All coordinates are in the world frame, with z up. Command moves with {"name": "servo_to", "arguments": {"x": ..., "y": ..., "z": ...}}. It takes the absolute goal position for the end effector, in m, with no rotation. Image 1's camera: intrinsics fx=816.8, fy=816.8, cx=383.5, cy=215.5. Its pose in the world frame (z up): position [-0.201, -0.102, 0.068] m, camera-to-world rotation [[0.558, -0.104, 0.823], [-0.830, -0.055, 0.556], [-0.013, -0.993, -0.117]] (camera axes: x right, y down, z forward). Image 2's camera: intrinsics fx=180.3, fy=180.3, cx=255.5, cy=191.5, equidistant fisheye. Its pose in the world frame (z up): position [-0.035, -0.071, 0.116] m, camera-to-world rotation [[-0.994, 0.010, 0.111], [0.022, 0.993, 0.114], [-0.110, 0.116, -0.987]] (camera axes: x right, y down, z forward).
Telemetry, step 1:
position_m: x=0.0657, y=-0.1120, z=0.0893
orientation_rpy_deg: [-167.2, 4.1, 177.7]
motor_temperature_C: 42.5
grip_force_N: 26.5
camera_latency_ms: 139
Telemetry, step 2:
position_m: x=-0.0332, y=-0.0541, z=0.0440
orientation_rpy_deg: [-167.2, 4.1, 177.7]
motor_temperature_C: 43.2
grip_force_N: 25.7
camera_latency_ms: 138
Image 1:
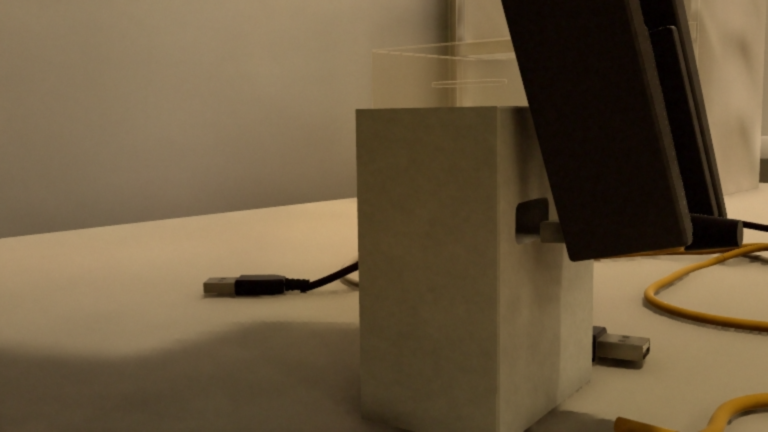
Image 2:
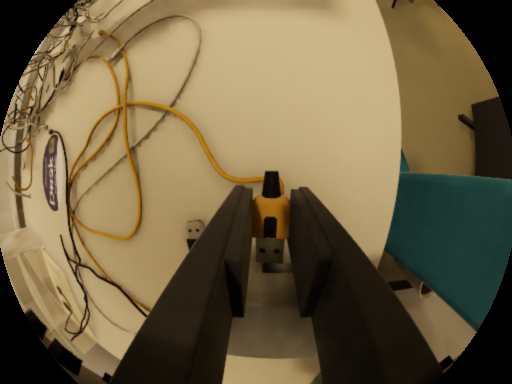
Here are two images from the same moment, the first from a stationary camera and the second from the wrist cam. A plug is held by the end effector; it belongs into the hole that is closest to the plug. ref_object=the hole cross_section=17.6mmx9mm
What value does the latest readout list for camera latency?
138 ms
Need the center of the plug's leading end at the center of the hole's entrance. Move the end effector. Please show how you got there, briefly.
Now at x=-0.0332, y=-0.0541, z=0.0440
Move by x=-0.0053, y=0.0022, z=0.0026
x: -0.0332 - 0.0053 = -0.0385
y: -0.0541 + 0.0022 = -0.0519
z: 0.0440 + 0.0026 = 0.0466
Final answer: {"name": "servo_to", "arguments": {"x": -0.0385, "y": -0.0519, "z": 0.0466}}
